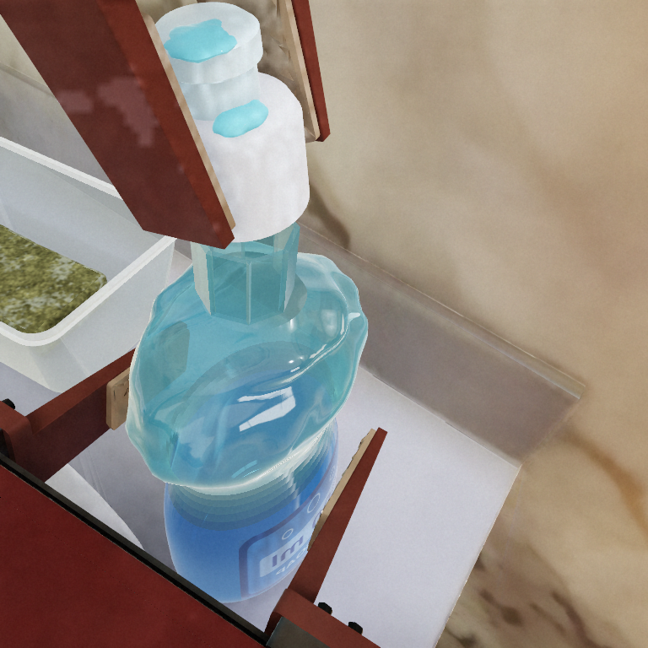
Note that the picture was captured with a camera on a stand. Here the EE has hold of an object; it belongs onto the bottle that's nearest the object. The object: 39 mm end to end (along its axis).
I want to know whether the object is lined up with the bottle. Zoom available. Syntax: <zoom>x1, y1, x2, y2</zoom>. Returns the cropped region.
<zoom>20, 0, 420, 400</zoom>
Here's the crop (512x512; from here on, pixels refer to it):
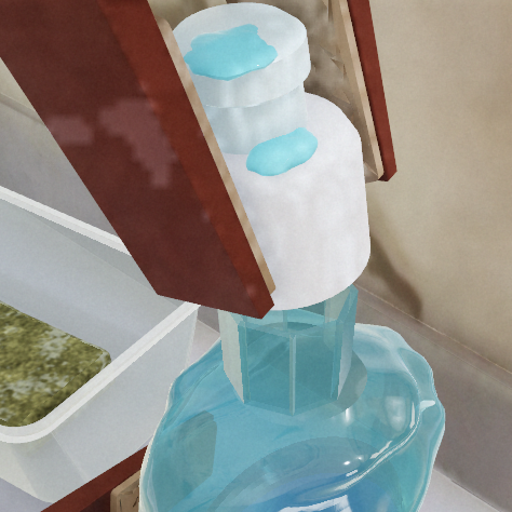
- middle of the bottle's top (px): [288, 291]
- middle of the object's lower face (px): [286, 251]
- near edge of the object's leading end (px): [287, 309]
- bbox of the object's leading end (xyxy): [202, 200, 370, 310]
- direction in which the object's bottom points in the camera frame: [0.04, 0.60, 0.80]
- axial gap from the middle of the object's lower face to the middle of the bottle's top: 4.2 mm
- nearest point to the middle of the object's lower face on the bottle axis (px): [288, 272]
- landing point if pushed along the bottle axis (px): [286, 269]
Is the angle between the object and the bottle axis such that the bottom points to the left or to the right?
right
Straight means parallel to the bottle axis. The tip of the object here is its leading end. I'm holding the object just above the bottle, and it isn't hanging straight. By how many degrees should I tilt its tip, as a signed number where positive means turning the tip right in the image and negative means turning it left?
-9°
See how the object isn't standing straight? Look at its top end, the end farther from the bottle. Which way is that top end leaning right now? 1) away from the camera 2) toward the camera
2
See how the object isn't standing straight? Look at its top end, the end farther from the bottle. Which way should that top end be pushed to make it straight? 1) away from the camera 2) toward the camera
1
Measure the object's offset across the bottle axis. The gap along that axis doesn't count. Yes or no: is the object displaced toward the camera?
No
